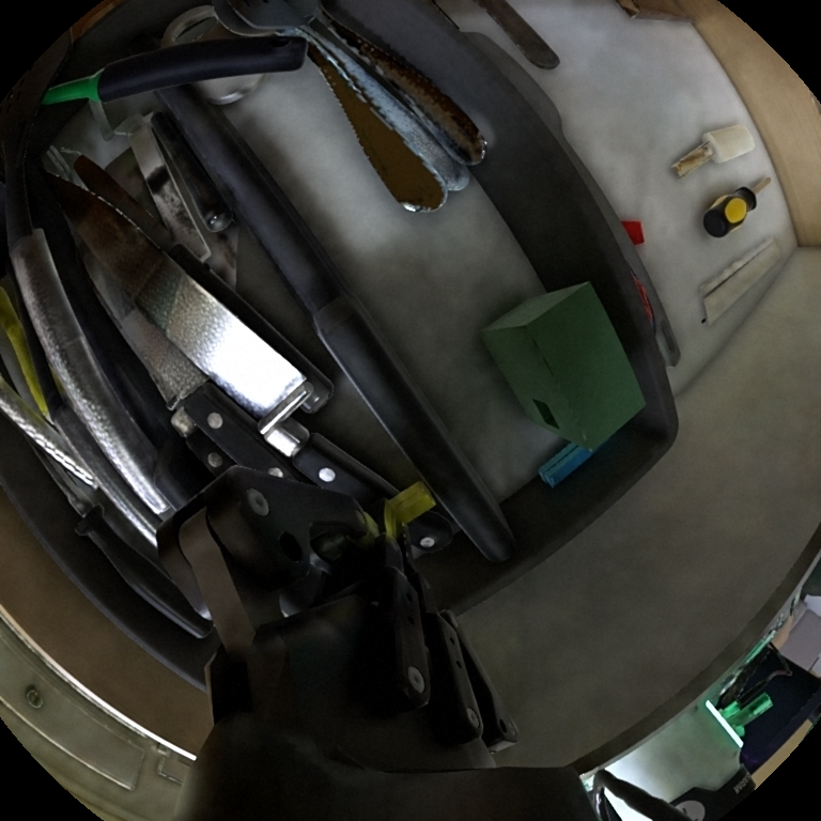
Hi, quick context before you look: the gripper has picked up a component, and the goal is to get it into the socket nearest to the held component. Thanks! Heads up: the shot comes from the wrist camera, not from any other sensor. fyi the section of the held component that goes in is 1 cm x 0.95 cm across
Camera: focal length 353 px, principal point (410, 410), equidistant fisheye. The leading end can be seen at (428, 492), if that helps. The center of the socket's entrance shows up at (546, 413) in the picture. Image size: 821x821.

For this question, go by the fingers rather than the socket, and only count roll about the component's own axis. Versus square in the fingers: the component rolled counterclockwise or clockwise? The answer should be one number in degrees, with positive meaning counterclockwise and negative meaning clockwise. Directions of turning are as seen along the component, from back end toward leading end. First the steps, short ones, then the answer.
Across its leading end, its midline runs from (424, 484) to (432, 499)
Square in the fingers, that would run from (426, 487) to (430, 496)
So it's rolled about 23° clockwise
Final answer: -23

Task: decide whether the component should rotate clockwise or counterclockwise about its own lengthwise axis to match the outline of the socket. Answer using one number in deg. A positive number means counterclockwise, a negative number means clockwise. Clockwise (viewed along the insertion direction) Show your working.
Across its leading end, its midline runs from (424, 484) to (432, 499)
Matched to the socket, that would run from (427, 487) to (430, 496)
So it's rolled about 24° clockwise
Final answer: +24
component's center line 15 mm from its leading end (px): (400, 509)
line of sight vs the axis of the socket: 74°
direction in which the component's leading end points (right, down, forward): [0.83, -0.56, -0.03]
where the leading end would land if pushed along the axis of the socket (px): (542, 411)
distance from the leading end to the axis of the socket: 3.2 mm
